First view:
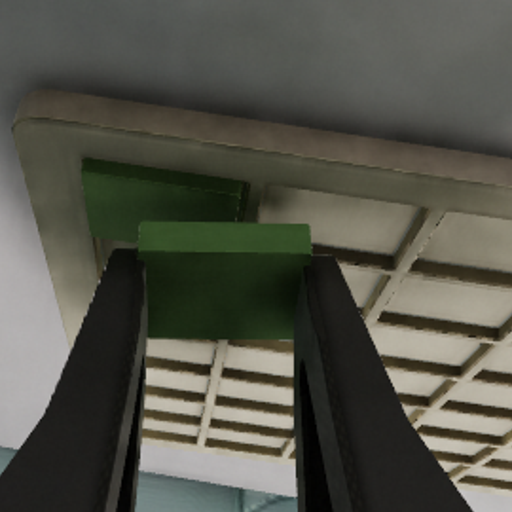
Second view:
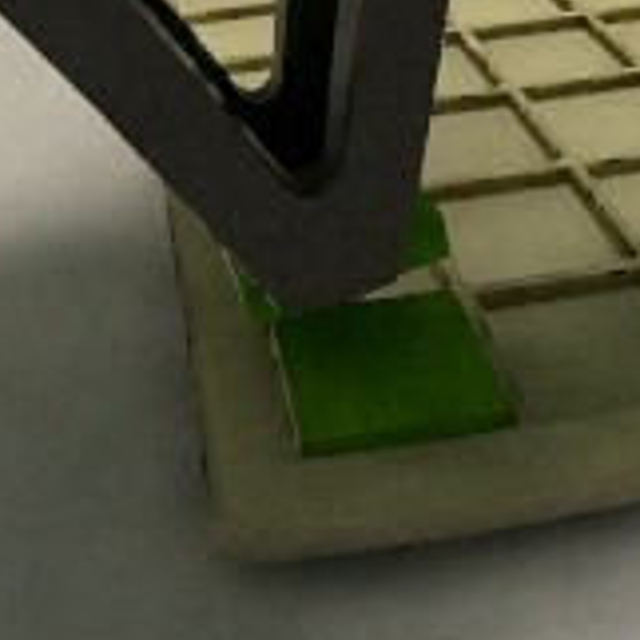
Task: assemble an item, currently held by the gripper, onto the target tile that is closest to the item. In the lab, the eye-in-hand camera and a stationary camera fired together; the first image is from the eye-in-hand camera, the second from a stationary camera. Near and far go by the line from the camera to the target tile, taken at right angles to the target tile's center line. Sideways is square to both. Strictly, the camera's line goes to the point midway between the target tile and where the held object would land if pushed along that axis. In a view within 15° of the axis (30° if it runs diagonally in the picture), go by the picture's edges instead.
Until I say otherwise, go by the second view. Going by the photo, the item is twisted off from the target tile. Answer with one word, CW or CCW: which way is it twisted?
CCW
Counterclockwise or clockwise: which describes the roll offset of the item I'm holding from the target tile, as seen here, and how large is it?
Counterclockwise, 3°.
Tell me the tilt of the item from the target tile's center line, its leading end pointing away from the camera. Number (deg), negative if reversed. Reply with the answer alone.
-4
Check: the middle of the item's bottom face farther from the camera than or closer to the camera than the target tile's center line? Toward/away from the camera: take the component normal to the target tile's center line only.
Farther
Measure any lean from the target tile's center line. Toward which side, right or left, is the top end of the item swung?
left
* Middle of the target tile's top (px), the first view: (160, 218)
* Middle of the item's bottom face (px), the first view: (223, 269)
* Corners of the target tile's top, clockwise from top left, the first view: (78, 171), (241, 196), (230, 258), (89, 237)
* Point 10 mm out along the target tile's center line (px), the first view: (148, 274)
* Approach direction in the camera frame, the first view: [0.12, -0.83, 0.54]
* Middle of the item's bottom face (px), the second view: (328, 247)
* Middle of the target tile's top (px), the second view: (384, 358)
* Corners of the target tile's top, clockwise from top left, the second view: (268, 311), (454, 285), (513, 410), (299, 442)
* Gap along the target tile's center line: 9.2 mm
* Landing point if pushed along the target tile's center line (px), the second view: (328, 308)
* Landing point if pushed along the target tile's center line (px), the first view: (231, 216)
